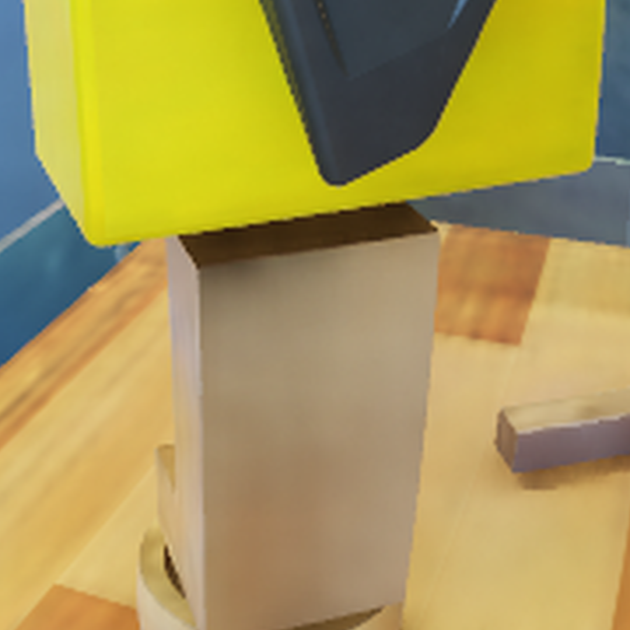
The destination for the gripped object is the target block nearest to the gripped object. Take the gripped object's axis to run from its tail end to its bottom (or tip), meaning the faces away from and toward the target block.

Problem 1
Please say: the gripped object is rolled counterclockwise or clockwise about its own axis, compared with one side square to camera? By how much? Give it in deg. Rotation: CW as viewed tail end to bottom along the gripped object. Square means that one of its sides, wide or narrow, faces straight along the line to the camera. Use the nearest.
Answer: 24 degrees counterclockwise

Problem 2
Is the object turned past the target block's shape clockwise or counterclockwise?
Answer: counterclockwise

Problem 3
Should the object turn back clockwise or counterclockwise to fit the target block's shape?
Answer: clockwise

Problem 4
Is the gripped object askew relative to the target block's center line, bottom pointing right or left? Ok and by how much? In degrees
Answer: 1 degree left
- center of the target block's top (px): (301, 221)
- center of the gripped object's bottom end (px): (314, 164)
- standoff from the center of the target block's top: 7.3 mm
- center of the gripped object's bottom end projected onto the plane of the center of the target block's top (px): (314, 223)
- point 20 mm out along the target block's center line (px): (299, 55)
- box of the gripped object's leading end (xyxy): [35, 102, 597, 253]
